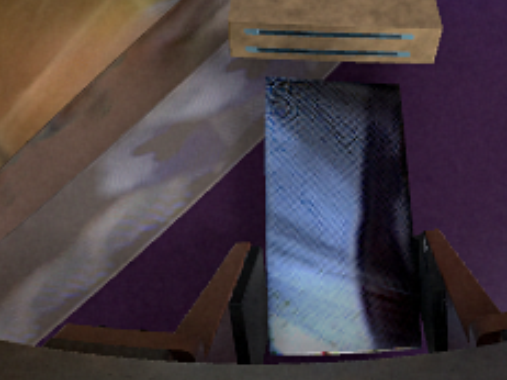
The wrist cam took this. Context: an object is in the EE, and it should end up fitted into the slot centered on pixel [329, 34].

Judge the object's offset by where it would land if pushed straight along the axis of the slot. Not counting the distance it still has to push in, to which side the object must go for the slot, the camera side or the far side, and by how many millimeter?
To the camera side, 17.0 mm.
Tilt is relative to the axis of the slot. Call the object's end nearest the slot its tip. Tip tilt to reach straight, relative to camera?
12.1° away from the camera.
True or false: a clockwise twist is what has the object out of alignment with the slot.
True
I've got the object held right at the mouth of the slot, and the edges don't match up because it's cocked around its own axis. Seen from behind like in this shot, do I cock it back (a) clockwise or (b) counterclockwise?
b
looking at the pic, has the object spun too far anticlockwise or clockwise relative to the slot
clockwise
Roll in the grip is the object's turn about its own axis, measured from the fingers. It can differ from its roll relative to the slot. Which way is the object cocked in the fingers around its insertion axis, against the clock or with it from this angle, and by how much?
With the clock, 11.4°
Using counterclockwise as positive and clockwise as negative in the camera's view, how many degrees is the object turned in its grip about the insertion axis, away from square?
-11.4°
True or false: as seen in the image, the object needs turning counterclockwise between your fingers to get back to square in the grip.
True
